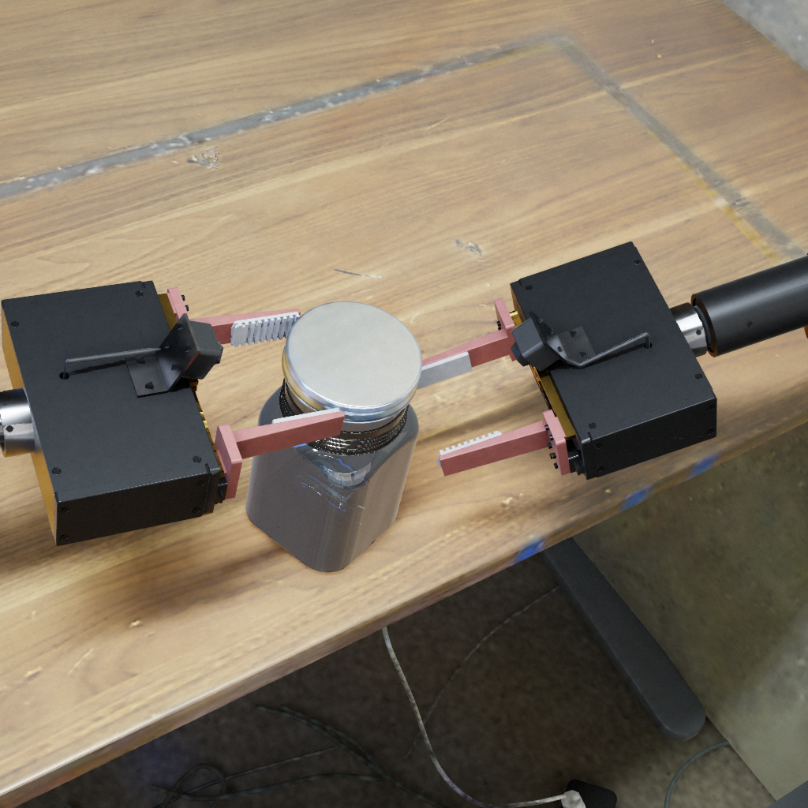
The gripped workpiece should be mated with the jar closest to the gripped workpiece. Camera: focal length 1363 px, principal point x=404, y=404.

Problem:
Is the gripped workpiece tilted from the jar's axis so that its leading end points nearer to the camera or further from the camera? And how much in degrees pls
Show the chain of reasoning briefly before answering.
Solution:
If it were straight, the gripped workpiece would be seen about 43° from end-on
It's seen about 40° from end-on
Its back end leans 43 - 40 = 3° nearer to the camera, so its leading end points further from the camera
Answer: 3 deg further
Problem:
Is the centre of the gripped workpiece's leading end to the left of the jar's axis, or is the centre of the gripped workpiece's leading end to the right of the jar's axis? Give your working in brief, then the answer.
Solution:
Leading end at x=349, y=369, jar at x=347, y=385
Gap along the axis ≈ 13.8 mm
Pushed straight on, it lands at x=346, y=384
Its miss has a component of 1.7 px to the left
Scale that way ≈ 1.64 px/mm
Offset = 1.7 / 1.64 = 1.0 mm
Answer: left
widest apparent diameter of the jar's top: 125 px
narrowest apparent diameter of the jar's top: 91 px
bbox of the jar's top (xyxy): [286, 339, 409, 433]
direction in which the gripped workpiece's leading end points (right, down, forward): [-0.20, 0.60, 0.77]
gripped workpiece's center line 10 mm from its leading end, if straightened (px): x=351, y=358
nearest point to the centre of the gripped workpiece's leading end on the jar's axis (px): x=351, y=369
